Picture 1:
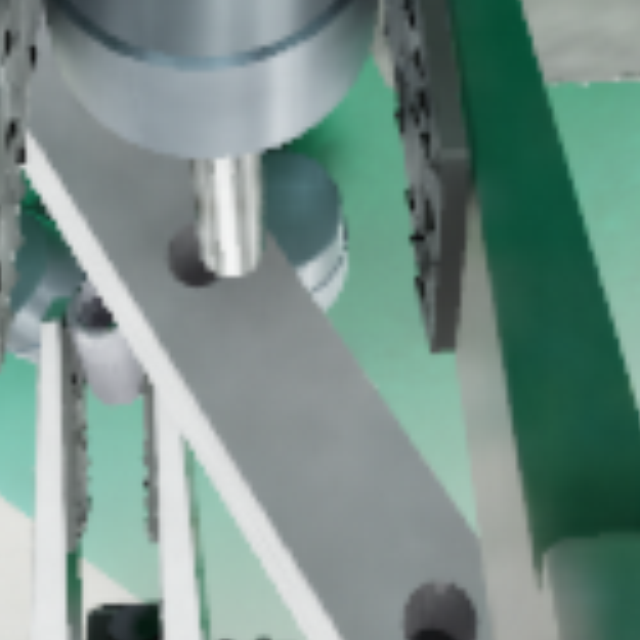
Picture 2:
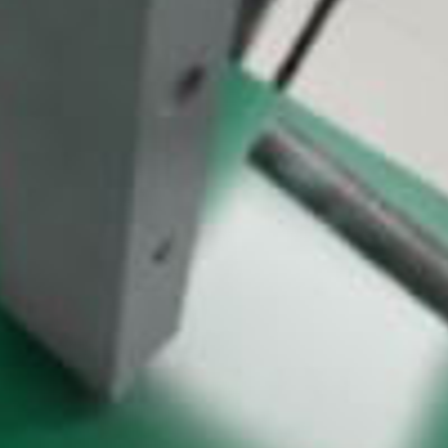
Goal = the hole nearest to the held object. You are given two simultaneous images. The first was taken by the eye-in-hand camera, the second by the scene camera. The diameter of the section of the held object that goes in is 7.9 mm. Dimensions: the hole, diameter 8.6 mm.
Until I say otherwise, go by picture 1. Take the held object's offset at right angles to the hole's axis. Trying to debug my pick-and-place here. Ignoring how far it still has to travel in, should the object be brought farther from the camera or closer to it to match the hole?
Farther
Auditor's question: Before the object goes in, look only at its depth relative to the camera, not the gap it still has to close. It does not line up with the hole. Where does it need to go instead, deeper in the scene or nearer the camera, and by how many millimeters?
Deeper in the scene, 6 mm
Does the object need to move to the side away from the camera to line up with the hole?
Yes
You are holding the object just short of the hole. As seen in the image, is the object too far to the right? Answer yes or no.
Yes
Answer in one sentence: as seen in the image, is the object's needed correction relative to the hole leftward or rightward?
Its needed correction is leftward.
